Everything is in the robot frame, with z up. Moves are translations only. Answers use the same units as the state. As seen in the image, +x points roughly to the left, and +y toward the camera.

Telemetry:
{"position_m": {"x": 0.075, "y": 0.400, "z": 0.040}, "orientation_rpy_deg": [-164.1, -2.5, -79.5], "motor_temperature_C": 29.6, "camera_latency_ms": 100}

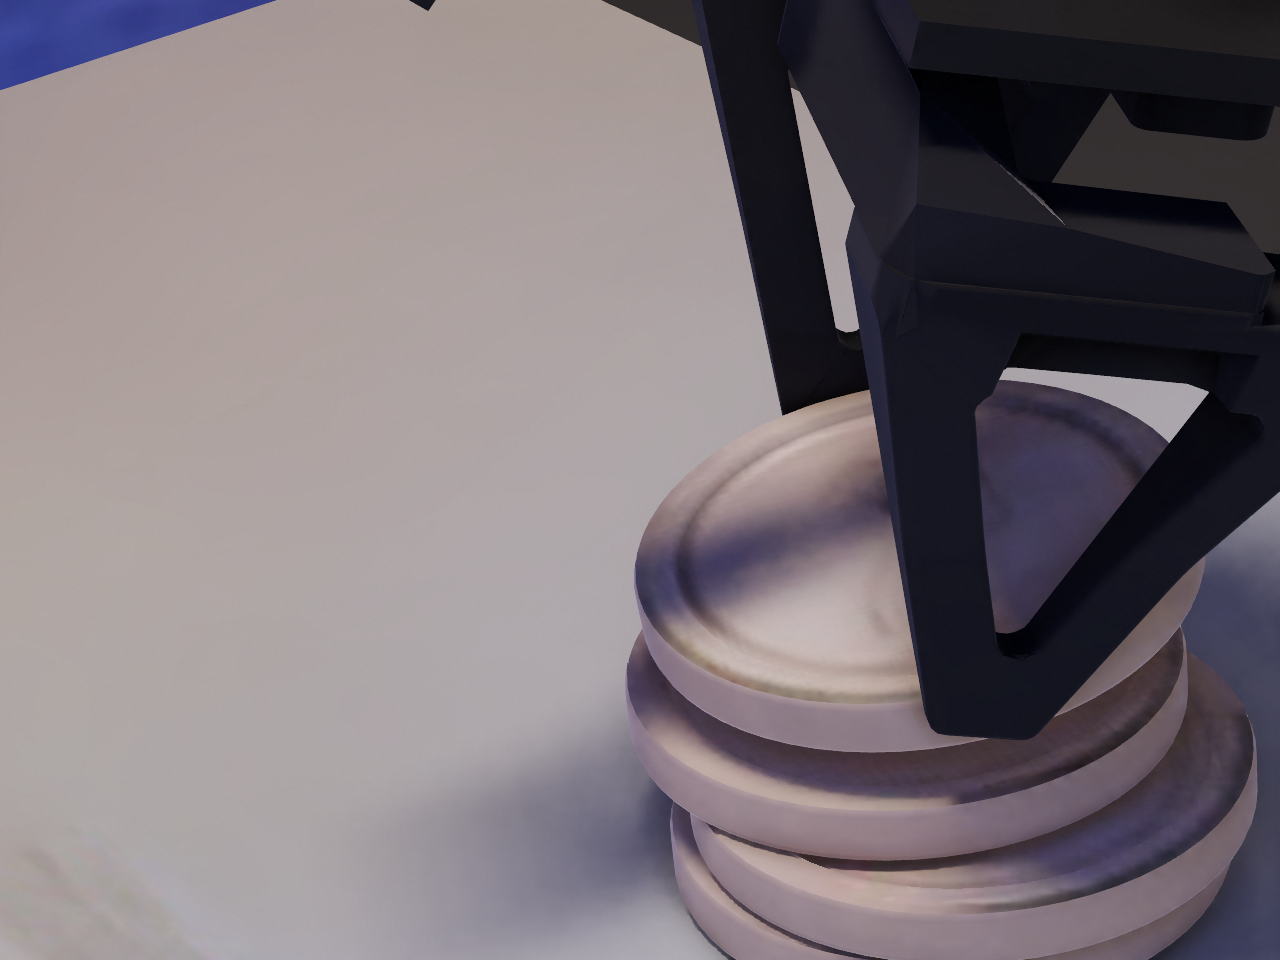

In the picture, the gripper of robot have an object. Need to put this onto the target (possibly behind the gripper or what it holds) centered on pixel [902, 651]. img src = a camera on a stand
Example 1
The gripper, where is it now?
{"x": 0.075, "y": 0.400, "z": 0.040}
